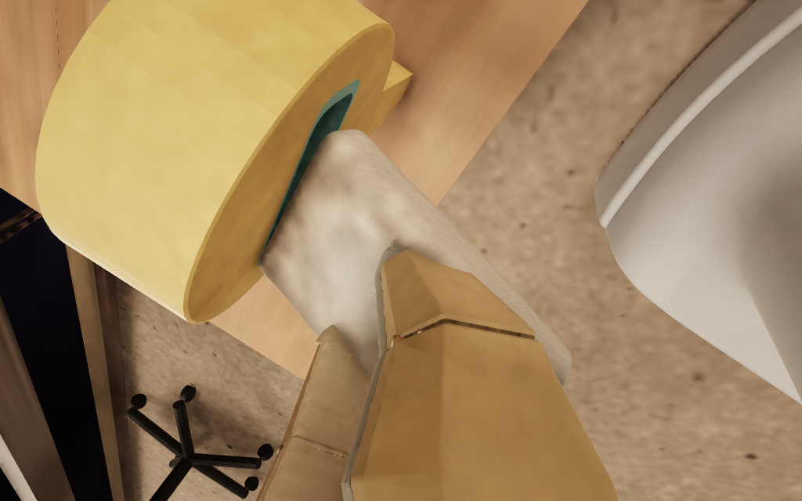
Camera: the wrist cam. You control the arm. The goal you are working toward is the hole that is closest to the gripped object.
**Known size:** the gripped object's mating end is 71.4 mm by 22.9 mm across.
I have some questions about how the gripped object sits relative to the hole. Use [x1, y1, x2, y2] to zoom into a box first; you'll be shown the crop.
[150, 20, 480, 350]
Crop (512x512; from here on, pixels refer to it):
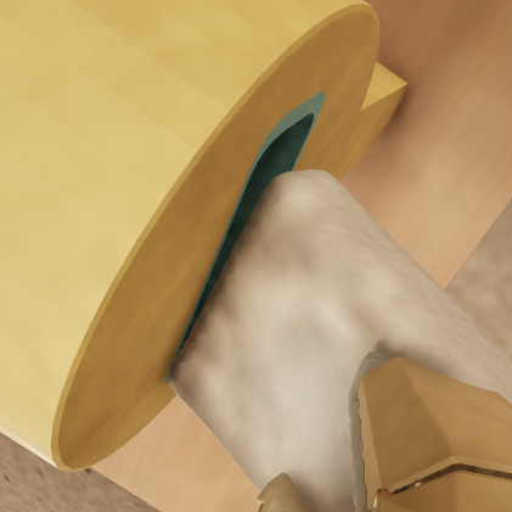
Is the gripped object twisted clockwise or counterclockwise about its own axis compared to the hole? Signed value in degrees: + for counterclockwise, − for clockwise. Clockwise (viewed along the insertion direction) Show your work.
Across its leading end, its midline runs from (188, 363) to (292, 166)
Matched to the hole, that would run from (197, 360) to (282, 168)
So it's rolled about 5° clockwise
=> -5
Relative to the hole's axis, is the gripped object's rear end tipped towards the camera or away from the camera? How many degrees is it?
Towards, 15°
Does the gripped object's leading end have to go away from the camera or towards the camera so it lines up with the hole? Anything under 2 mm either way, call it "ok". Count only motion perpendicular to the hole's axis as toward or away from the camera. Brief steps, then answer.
Leading end at (234, 276), hole at (237, 253)
Gap along the axis ≈ 2.8 mm
Pushed straight in, it lands at (225, 270)
Its miss has a component of 0.8 px towards the camera
Scale that way ≈ 0.86 px/mm
Offset = 0.8 / 0.86 = 0.9 mm
=> ok
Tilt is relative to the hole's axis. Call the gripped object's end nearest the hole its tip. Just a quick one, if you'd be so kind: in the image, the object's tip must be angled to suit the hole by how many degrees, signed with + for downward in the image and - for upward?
+12°
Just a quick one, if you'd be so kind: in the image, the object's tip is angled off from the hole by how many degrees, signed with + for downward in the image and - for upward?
-12°
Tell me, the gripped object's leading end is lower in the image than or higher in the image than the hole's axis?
Lower
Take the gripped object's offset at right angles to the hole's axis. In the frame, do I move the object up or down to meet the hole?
up
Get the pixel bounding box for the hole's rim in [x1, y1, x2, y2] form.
[166, 104, 321, 378]
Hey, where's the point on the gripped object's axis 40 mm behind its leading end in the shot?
(341, 393)
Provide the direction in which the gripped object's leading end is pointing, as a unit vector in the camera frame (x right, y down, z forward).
[-0.67, -0.71, 0.21]
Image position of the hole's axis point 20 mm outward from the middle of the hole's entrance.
(304, 298)
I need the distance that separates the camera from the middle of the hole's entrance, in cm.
17.5 cm
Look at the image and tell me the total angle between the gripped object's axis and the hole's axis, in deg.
20°
